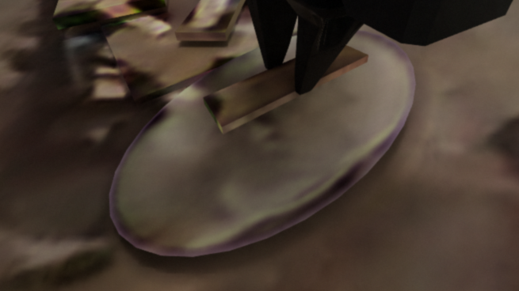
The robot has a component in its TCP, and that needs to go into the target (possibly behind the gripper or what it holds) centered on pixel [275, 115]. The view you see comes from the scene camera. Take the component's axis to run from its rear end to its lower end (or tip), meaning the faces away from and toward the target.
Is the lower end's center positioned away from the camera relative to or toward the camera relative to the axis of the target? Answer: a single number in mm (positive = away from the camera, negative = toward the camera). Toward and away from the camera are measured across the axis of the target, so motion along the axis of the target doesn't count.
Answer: 7

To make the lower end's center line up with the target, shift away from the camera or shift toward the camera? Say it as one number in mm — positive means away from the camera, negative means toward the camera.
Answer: -7

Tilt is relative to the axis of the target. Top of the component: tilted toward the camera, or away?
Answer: Away

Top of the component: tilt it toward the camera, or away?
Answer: Toward
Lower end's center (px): (286, 83)
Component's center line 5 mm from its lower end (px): (286, 77)
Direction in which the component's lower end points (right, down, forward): [0.04, 0.67, 0.74]
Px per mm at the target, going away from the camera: 1.0
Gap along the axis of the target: 21 mm
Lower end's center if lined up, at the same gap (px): (273, 91)
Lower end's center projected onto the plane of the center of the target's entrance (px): (288, 107)
